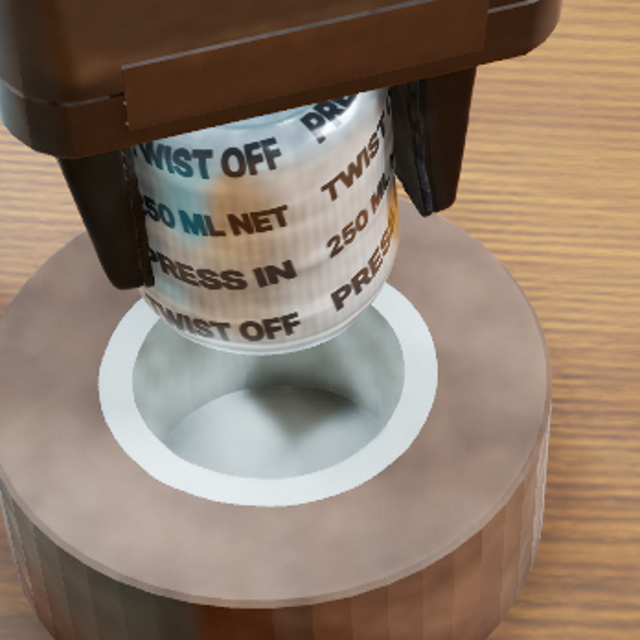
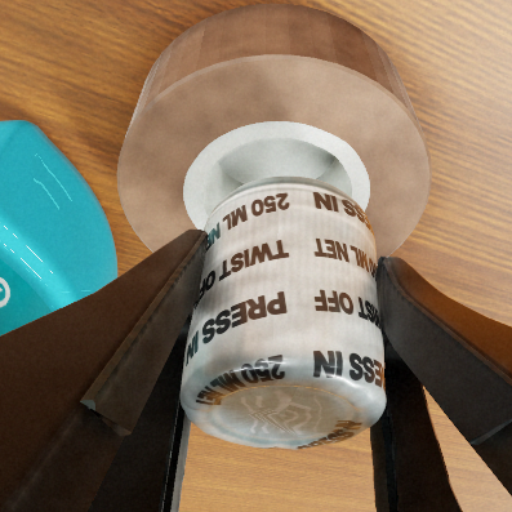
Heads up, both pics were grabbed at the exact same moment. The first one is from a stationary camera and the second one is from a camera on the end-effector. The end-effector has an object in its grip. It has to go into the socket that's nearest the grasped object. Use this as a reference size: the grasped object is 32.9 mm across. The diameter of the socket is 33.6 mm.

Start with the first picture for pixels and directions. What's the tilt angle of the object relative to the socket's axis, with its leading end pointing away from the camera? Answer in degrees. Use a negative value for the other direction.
6
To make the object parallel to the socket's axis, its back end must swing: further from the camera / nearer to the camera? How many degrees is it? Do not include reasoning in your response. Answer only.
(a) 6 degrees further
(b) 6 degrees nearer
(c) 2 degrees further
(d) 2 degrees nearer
a
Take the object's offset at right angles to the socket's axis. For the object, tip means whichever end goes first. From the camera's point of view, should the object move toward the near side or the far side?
Toward the near side.
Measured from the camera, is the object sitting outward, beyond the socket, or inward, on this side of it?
Outward
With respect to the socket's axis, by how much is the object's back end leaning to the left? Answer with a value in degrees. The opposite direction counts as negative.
1
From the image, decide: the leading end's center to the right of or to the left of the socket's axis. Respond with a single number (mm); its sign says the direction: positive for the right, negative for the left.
0
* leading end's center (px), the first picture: (265, 255)
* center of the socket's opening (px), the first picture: (269, 372)
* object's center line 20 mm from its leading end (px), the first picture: (253, 148)
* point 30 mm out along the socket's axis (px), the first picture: (257, 199)
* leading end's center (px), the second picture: (289, 228)
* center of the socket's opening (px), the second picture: (277, 198)
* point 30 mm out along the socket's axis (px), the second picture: (280, 307)
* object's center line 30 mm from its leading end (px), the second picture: (284, 375)
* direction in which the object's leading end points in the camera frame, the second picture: [0.00, -0.70, 0.72]
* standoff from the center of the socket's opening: 15 mm
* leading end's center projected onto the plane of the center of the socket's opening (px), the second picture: (286, 180)
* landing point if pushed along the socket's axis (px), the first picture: (270, 338)
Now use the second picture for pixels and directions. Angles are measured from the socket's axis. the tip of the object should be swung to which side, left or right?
left
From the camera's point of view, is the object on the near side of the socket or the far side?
The near side.
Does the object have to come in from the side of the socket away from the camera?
No
